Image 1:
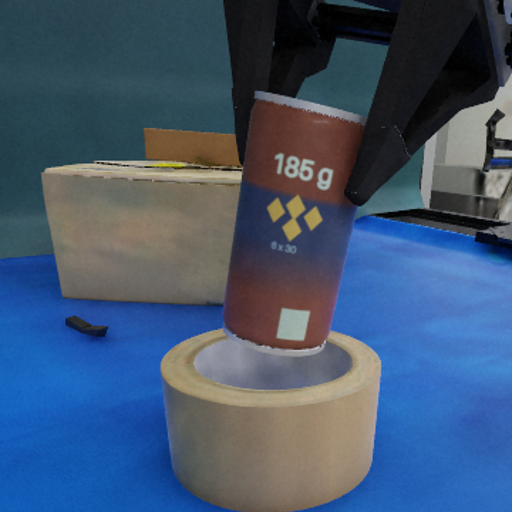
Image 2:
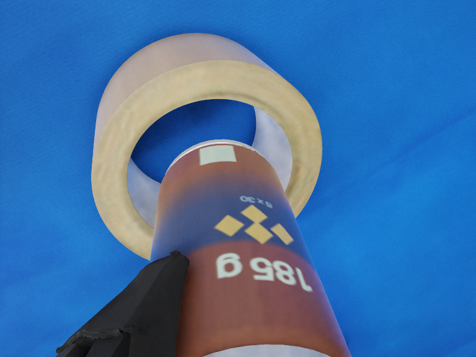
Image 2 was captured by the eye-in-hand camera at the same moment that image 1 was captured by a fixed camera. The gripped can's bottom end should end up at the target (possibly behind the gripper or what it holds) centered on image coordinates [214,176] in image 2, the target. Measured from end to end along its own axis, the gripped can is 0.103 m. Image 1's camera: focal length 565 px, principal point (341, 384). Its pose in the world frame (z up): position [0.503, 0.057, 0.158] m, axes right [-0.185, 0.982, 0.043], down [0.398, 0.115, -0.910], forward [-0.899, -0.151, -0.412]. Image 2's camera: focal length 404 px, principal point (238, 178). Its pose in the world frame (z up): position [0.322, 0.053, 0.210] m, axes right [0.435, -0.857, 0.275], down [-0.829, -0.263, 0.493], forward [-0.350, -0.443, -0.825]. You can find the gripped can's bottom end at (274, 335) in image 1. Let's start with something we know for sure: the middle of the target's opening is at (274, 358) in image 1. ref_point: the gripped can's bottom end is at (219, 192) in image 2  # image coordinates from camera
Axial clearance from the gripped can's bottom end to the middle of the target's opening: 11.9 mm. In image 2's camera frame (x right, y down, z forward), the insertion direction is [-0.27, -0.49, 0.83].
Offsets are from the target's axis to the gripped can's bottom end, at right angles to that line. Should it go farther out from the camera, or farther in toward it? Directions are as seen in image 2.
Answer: Farther in toward the camera, 1.0 mm.
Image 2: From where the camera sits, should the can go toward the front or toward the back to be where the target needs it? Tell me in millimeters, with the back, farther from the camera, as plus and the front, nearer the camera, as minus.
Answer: -1.0 mm
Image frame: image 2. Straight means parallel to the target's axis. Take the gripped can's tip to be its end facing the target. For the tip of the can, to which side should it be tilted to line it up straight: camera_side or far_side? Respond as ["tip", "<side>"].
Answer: ["tip", "camera_side"]
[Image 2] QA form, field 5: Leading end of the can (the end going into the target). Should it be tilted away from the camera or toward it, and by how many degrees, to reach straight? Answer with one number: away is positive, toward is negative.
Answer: -5°
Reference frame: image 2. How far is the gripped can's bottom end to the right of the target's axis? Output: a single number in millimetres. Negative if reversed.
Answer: -0.6
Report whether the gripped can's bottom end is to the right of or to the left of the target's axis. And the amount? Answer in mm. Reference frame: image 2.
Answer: 0.6 mm left
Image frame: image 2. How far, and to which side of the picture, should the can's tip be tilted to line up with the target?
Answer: 9° to the left
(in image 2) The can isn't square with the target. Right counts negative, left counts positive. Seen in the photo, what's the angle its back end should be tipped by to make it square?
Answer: -9°
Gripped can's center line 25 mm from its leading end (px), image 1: (283, 286)
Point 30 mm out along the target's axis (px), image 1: (274, 299)
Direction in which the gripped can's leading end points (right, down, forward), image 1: [-0.22, 0.89, 0.39]
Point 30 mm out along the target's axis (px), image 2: (231, 213)
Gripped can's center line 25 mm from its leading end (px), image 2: (224, 225)
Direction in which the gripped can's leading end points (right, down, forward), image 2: [-0.11, -0.48, 0.87]
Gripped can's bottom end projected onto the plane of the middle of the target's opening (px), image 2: (213, 179)
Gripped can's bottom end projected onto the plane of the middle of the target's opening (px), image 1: (274, 357)
